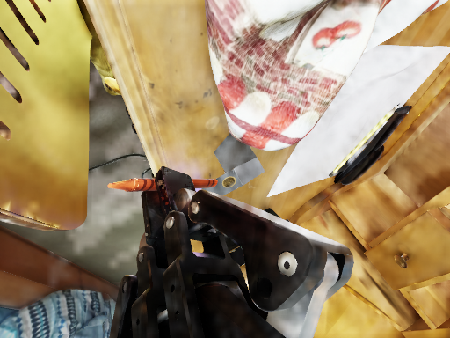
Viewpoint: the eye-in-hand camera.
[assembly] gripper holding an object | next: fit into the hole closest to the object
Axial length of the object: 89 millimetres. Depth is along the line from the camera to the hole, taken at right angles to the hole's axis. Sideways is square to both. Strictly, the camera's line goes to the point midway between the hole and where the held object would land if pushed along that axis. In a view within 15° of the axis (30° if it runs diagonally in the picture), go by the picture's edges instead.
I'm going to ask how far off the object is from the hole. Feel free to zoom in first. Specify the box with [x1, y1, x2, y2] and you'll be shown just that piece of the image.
[160, 140, 260, 240]
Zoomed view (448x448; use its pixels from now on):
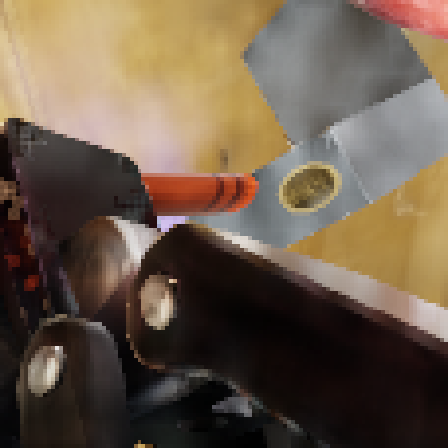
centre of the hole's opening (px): (308, 188)
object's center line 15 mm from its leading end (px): (183, 195)
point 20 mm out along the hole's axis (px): (252, 220)
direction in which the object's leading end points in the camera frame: [0.55, 0.04, 0.83]
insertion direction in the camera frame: [0.51, -0.24, 0.82]
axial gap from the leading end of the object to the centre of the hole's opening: 15.1 mm
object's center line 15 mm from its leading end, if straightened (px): (186, 219)
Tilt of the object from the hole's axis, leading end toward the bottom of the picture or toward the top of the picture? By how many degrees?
15.1° down
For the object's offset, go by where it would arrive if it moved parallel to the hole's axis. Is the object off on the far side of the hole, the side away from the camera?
Yes
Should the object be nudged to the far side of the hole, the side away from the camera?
No
